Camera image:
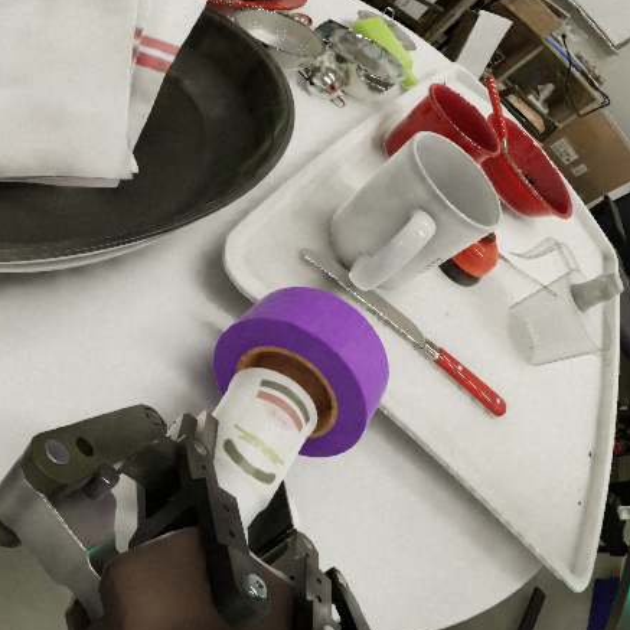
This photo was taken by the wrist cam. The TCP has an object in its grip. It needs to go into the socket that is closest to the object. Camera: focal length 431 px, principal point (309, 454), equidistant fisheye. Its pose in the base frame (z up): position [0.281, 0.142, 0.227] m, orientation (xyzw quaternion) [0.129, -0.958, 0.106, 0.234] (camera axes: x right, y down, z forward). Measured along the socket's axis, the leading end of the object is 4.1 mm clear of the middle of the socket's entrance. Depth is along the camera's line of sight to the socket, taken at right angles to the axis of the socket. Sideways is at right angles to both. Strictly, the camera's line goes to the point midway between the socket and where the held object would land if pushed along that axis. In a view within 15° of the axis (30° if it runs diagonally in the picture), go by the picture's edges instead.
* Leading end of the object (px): (273, 403)
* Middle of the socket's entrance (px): (284, 395)
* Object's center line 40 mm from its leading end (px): (233, 469)
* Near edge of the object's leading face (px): (292, 378)
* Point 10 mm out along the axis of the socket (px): (273, 408)
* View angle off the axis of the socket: 49°
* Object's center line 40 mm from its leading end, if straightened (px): (227, 463)
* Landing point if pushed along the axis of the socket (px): (277, 398)
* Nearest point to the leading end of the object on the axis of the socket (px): (280, 400)

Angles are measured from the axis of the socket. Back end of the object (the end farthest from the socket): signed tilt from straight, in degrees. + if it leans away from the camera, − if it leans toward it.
2°

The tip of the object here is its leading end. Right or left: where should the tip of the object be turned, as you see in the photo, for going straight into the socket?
right

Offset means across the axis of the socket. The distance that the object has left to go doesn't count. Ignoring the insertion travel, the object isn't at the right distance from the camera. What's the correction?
Bring it closer to the camera.

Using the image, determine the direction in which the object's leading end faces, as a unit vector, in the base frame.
[-0.32, -0.93, -0.19]

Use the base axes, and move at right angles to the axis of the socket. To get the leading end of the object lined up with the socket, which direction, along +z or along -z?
+z

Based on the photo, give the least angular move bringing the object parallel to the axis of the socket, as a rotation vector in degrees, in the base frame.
[2, 1, -6]

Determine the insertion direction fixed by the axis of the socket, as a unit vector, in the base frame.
[-0.41, -0.89, -0.21]

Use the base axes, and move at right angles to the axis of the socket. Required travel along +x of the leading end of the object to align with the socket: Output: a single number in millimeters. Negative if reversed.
-1.1
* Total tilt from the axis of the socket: 6°
